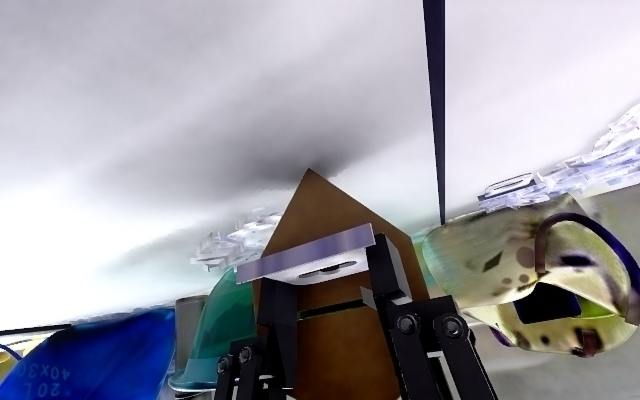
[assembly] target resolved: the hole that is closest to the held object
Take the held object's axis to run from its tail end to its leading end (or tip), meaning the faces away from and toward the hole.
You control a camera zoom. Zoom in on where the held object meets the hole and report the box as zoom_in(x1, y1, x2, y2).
zoom_in(240, 210, 410, 380)
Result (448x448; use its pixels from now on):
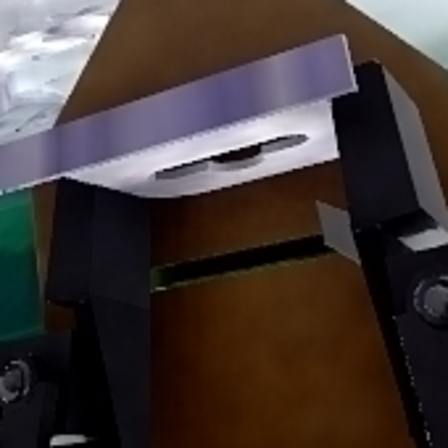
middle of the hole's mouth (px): [254, 258]
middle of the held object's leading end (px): [266, 171]
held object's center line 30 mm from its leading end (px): [163, 127]
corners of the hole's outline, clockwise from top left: [141, 271], [369, 223], [374, 245], [144, 292]
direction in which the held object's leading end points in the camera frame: [0.49, 0.40, 0.77]
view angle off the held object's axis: 28 deg

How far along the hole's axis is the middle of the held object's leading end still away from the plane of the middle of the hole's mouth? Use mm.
Unclear from nearly end-on: about 8 to 22 mm. A side view would settle it.
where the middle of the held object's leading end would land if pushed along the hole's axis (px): [283, 176]

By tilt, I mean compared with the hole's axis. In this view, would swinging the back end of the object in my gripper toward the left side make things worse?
Yes

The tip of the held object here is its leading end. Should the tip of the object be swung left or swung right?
It should be swung left.

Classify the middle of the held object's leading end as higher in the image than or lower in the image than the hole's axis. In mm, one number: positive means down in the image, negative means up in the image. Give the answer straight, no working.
-14.0

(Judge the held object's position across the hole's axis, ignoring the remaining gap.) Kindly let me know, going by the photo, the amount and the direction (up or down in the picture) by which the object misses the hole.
Up, 14.0 mm

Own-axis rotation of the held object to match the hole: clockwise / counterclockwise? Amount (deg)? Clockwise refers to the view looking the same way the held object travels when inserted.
counterclockwise, 1 deg

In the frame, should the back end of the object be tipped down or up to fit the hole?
down

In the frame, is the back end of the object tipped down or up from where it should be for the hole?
up
